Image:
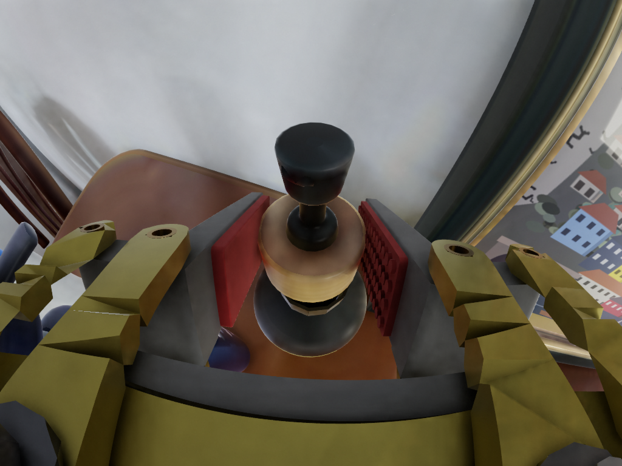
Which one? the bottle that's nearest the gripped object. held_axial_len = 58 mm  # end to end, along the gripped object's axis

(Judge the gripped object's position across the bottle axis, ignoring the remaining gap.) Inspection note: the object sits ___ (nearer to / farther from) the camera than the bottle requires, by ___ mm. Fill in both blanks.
Farther from, 4.0 mm
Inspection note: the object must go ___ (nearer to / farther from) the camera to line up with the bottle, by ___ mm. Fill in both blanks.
Nearer to, 4.0 mm
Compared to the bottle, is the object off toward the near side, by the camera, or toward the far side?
Toward the far side, 4.0 mm.
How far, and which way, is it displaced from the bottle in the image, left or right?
2.0 mm left
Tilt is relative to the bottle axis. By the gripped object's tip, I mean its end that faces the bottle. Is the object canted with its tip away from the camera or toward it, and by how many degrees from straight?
Tip toward the camera, 10°
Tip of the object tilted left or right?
Right
